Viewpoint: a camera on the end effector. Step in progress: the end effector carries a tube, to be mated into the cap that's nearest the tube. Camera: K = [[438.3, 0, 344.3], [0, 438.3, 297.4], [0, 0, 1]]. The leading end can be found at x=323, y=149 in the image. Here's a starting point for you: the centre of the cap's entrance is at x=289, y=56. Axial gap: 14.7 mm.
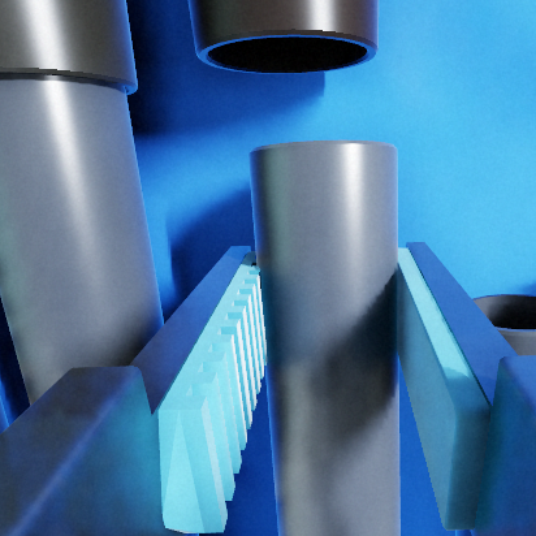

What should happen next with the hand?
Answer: Swing the tube's rear end 4° away from the camera, pivoting on its leading end. Shift the tube 4.7 mm left and 2.1 mm away from the camera. Then push it straight in.

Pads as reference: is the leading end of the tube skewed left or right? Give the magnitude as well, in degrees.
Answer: left, 1°

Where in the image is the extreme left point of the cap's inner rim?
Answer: x=209, y=58

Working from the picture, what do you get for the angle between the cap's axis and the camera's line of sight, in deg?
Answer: 78°

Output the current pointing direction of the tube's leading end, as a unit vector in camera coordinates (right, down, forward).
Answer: [-0.03, -0.97, -0.22]

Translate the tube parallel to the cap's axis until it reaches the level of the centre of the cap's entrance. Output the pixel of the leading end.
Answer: x=318, y=52
